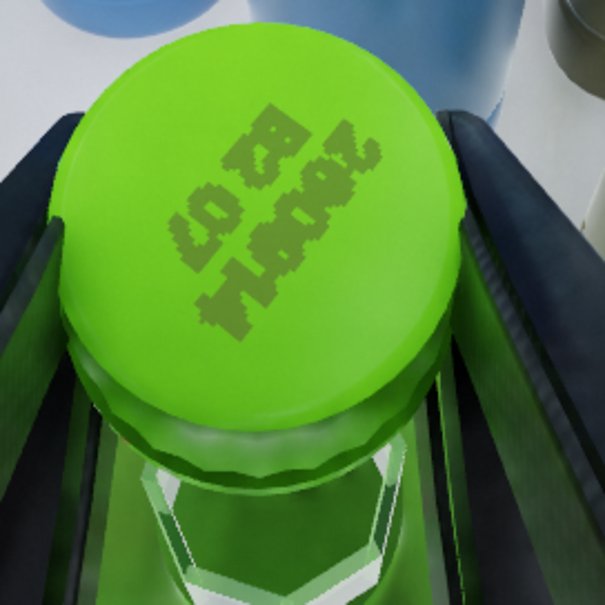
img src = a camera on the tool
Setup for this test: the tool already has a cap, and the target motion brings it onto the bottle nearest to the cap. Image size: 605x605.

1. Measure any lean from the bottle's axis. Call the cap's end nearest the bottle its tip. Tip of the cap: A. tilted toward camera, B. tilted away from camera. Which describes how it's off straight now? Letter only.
B

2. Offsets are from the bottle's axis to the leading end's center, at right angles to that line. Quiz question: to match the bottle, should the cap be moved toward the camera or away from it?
Toward it

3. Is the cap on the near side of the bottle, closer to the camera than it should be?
No
